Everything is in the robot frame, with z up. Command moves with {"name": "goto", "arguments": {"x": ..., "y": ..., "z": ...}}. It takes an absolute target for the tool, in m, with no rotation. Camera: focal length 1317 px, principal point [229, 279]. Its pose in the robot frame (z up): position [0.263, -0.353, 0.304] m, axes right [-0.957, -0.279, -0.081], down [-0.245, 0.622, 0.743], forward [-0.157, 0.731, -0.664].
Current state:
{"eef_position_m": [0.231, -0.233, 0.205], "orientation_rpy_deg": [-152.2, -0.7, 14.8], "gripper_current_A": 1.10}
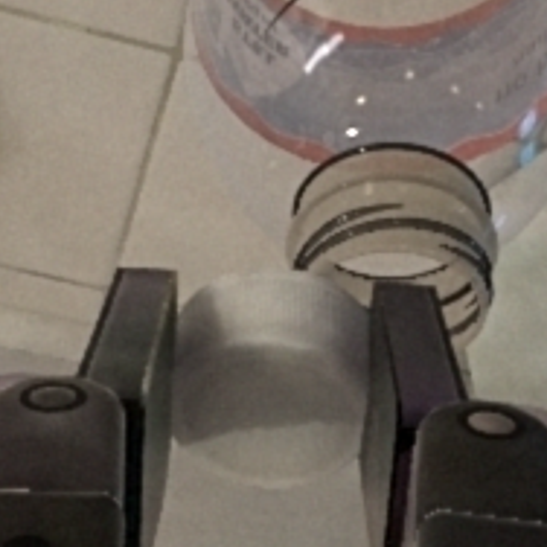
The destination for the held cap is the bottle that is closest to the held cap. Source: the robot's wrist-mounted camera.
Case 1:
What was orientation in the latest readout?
[-152.2, -0.7, 14.8]

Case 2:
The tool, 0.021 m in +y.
{"name": "goto", "arguments": {"x": 0.231, "y": -0.212, "z": 0.205}}

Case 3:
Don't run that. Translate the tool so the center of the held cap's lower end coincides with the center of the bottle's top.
{"name": "goto", "arguments": {"x": 0.218, "y": -0.239, "z": 0.200}}
